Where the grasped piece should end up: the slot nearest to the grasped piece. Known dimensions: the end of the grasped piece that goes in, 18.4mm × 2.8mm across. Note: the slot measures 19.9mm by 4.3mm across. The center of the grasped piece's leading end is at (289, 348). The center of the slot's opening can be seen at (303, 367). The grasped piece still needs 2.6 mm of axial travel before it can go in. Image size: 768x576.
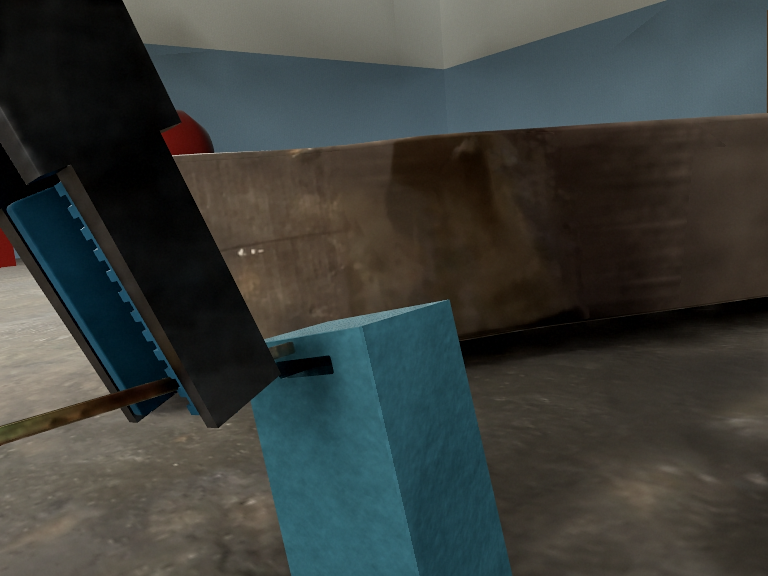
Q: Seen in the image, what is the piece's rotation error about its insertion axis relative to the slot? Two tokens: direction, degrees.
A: anticlockwise 5.6
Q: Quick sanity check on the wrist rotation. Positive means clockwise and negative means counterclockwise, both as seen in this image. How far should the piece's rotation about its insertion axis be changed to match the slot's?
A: 5.6°
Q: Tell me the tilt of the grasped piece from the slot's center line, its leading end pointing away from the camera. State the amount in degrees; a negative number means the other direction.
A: -0.9
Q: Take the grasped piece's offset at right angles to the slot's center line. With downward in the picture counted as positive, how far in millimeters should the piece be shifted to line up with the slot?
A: +5 mm
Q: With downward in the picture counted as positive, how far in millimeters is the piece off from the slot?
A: -5 mm
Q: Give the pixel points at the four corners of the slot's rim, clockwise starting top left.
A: (275, 362), (330, 355), (334, 373), (279, 379)
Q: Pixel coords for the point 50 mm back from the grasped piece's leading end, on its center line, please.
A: (67, 415)
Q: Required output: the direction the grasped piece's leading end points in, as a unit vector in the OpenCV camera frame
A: [0.66, -0.16, 0.74]
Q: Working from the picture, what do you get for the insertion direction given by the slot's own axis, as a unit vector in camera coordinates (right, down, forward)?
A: [0.65, -0.16, 0.75]
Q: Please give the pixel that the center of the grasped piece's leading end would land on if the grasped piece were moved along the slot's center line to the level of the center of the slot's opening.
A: (298, 345)
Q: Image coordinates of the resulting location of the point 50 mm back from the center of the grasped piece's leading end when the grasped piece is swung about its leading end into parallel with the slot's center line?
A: (69, 415)
